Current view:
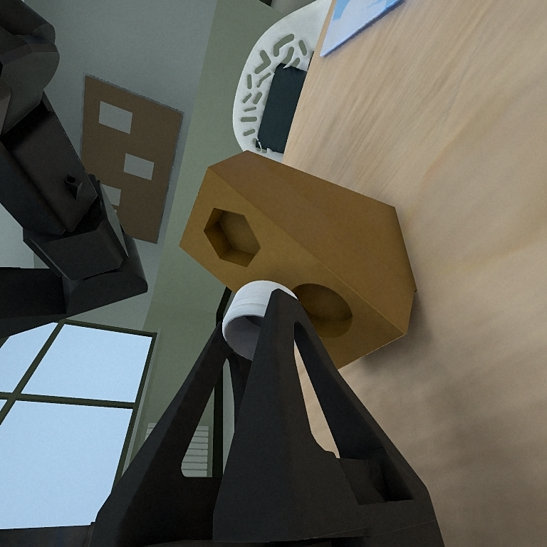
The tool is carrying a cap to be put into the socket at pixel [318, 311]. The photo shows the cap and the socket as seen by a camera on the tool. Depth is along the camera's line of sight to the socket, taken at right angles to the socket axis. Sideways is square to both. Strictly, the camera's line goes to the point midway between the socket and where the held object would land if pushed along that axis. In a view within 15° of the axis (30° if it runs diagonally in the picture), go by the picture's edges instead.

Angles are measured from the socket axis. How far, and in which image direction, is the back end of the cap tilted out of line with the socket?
14° to the right
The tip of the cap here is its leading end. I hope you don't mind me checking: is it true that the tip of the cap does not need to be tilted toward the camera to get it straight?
No
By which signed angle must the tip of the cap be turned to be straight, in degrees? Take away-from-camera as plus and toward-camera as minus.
-7°
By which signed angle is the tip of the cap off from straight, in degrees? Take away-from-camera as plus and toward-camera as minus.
+7°
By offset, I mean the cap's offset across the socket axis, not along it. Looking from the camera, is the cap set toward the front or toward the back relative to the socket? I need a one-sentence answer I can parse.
It is set toward the front.
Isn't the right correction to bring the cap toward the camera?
No
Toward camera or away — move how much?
1.3 mm away from the camera.
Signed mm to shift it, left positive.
-21.9 mm
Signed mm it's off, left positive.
21.9 mm
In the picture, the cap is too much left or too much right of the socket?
Too much left
